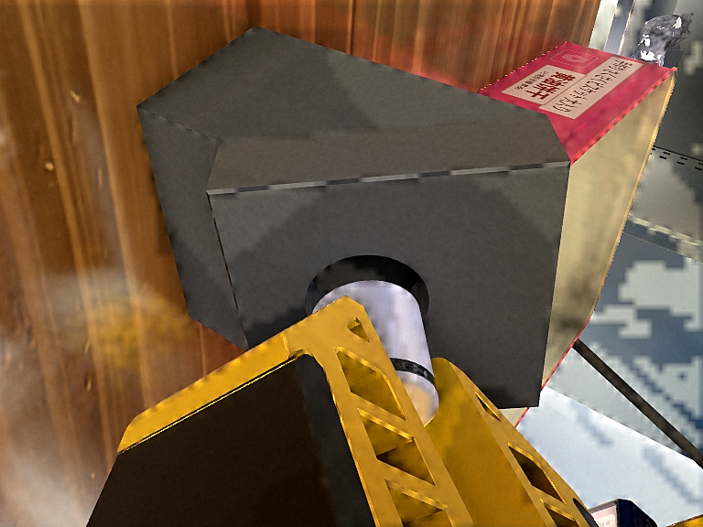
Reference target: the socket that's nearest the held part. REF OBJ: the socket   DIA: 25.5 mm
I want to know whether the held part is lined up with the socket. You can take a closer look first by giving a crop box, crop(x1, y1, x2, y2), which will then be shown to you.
crop(220, 160, 490, 430)
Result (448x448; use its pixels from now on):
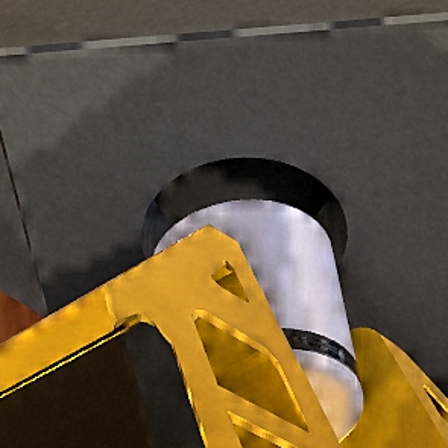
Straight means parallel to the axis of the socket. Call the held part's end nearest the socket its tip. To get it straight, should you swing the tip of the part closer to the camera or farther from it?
farther
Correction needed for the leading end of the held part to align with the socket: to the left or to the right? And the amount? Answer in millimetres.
0.5 mm right
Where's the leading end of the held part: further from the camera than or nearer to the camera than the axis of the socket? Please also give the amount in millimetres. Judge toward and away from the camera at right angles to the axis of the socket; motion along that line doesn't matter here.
1.7 mm nearer
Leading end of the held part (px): [241, 258]
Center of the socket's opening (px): [244, 239]
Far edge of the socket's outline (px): [246, 311]
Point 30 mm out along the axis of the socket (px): [251, 434]
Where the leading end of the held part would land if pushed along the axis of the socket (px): [240, 228]
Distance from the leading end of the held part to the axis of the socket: 1.8 mm
